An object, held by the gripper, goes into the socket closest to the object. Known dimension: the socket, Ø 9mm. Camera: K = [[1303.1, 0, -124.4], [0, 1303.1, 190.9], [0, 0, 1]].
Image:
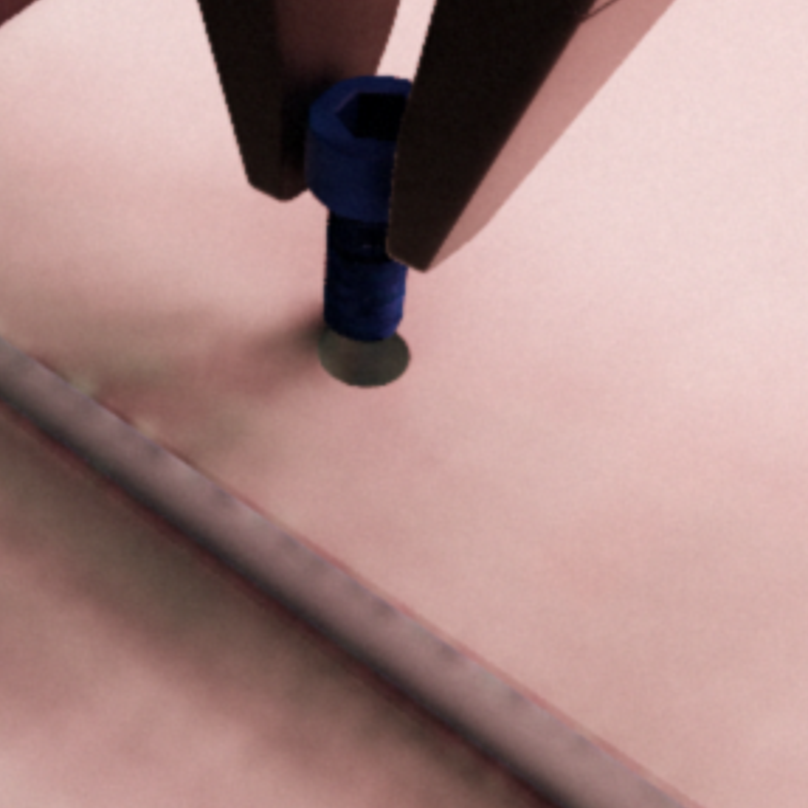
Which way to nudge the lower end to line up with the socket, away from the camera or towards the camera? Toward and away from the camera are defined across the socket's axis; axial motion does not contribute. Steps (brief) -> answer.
Lower end at (362, 316), socket at (362, 352)
Gap along the axis ≈ 0.1 mm
Pushed straight in, it lands at (361, 317)
Its miss has a component of 34.9 px away from the camera
Scale that way ≈ 7.09 px/mm
Offset = 34.9 / 7.09 = 4.9 mm
Answer: Towards
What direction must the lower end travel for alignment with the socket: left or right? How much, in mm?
Right, 0.3 mm
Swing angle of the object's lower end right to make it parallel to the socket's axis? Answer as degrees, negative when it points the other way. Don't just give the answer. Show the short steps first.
Lower end at (362, 316)
20 mm back along its center line: (372, 182)
If it were straight, that would be at (370, 180)
The difference has a component of 2.8 px right
At about 10.91 px/mm, that's 2.8 / 10.91 = 0.3 mm
Its rear end leans asin(0.3 / 20) = 1° that way, so its lower end points left
Answer: 1
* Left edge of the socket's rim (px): (317, 348)
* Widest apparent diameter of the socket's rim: 91 px
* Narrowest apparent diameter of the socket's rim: 65 px
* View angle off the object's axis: 41°
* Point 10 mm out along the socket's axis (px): (366, 287)
